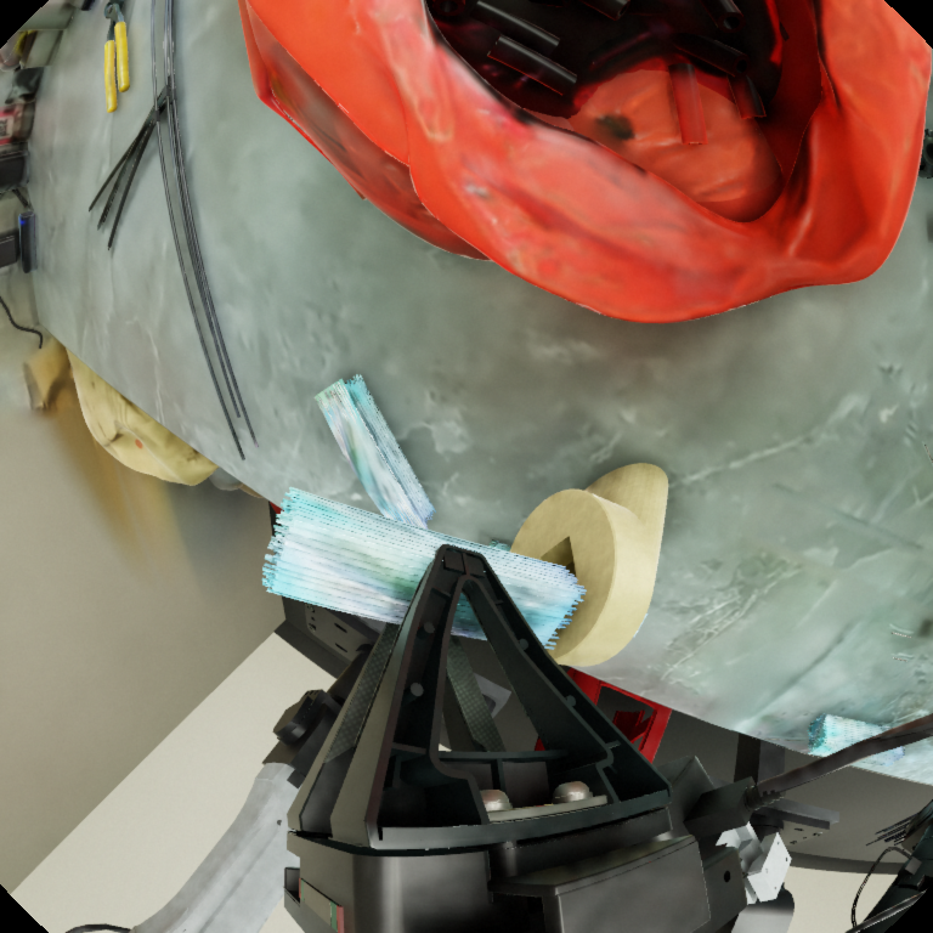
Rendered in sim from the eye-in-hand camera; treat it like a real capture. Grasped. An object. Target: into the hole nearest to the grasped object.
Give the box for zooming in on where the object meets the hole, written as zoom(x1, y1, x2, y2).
zoom(260, 450, 670, 860)
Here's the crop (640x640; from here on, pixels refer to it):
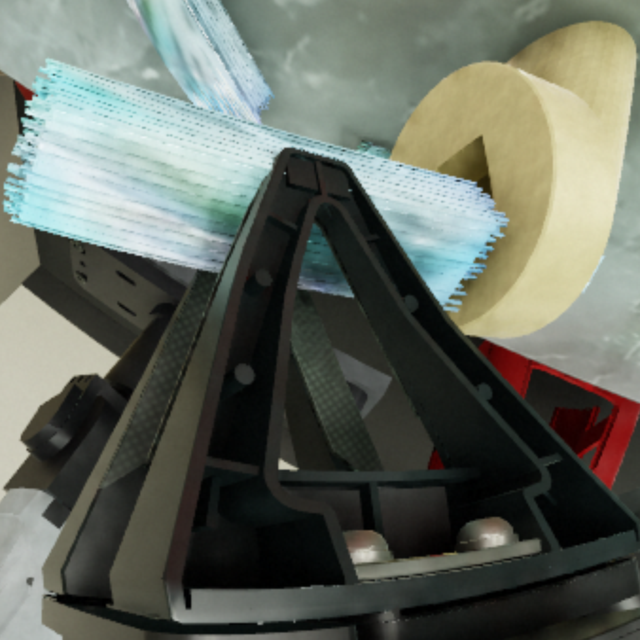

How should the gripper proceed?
Roll the object 29 degrees clockwise, as seen from its rear end. Shift the object 12 mm toward the top of the picture and 13 mm to the far side. Then push it straight in.

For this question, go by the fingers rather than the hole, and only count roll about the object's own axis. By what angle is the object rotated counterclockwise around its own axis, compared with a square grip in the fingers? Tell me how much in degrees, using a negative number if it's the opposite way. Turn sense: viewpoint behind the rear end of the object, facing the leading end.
24

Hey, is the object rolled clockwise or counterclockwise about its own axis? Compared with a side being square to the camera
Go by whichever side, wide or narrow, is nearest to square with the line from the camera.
clockwise
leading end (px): (469, 248)
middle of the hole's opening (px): (452, 193)
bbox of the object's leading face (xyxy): [434, 189, 506, 310]
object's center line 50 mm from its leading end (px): (269, 206)
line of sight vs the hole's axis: 53 degrees
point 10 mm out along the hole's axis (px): (419, 185)
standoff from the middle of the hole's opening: 1 mm
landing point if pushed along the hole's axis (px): (474, 249)
